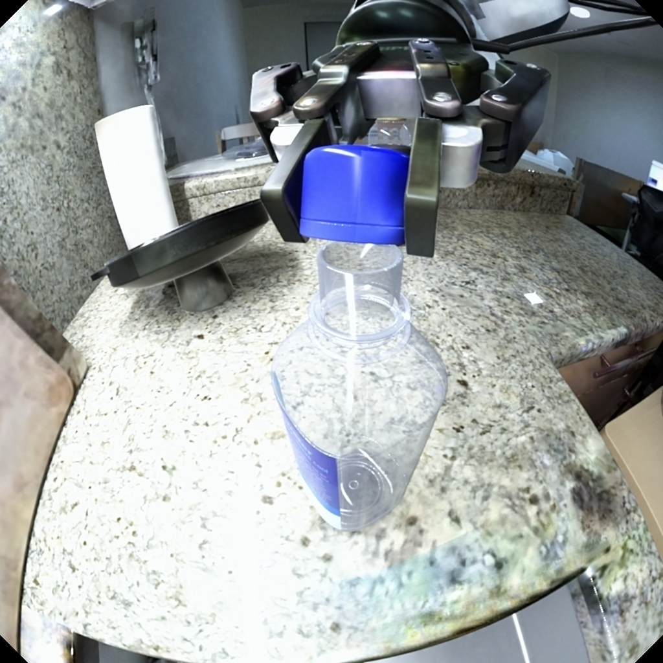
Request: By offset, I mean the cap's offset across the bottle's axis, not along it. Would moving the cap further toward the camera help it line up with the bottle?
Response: No
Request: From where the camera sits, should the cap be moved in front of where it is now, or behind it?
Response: behind
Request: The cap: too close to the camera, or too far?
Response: Too close
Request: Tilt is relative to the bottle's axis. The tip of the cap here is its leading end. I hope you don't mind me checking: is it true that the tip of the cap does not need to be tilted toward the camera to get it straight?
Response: Yes
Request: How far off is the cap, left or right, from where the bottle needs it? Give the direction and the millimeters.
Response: 1 mm left
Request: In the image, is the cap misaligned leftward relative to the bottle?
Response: Yes
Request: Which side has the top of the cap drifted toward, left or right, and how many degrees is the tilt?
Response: Right, 4.2°
